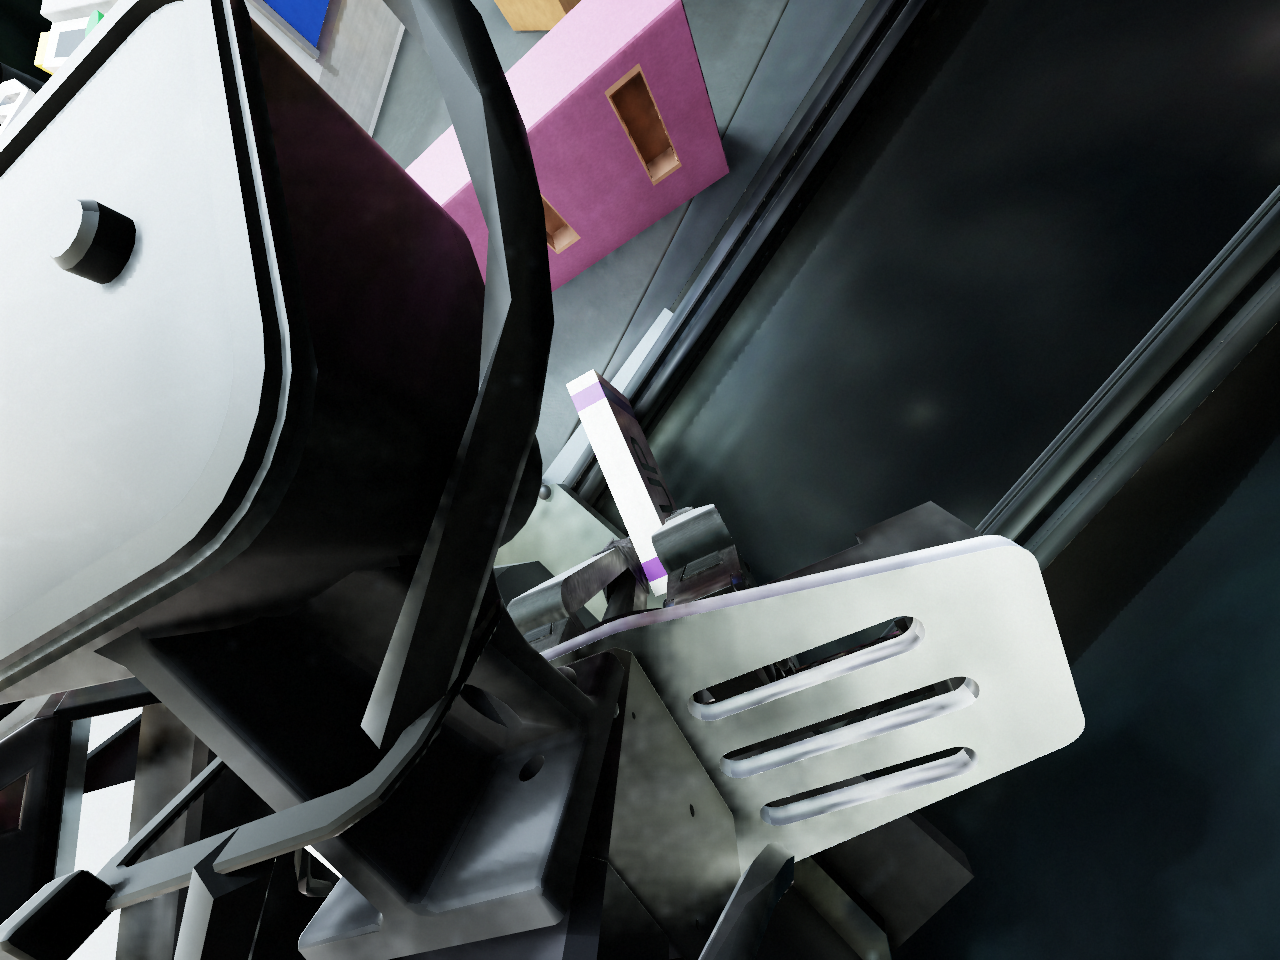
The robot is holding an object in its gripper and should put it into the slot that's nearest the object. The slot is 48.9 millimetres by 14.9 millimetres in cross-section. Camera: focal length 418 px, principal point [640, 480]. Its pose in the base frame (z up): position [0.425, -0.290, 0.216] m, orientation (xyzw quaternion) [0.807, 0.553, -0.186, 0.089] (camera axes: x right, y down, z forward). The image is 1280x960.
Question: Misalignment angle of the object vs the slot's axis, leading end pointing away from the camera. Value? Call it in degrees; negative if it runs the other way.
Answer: -0.9
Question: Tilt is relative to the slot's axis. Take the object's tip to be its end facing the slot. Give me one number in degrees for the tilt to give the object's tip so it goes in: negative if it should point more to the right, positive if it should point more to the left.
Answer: -4.5°
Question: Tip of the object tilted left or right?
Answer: Left
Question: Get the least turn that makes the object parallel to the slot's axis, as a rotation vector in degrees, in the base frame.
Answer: [0, -3, -4]
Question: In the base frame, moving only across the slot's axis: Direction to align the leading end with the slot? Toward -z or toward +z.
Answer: +z
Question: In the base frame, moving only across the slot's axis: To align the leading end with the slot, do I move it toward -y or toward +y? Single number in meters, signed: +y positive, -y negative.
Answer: 0.0028
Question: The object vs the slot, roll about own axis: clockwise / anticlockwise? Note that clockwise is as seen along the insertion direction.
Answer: Clockwise
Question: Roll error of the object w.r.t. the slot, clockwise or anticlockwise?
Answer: Clockwise
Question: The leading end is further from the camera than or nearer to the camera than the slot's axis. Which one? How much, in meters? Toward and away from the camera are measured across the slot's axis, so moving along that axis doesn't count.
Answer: 0.0075 m further
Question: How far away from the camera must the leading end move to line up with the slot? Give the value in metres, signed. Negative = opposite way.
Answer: -0.0075
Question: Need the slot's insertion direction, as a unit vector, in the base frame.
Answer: [-1.00, 0.00, 0.00]
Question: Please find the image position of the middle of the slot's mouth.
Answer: [539, 216]
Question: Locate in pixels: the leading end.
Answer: [599, 392]
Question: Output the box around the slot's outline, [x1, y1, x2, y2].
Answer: [494, 171, 577, 251]
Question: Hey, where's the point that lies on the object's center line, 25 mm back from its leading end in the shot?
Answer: [620, 437]
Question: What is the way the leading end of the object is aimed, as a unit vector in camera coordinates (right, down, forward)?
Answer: [-0.39, -0.90, 0.18]
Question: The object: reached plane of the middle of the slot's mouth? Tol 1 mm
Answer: No
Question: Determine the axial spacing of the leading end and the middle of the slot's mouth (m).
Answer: 0.0982
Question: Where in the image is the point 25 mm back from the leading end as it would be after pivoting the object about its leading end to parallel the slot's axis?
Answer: [616, 439]
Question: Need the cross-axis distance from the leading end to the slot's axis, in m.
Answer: 0.0075
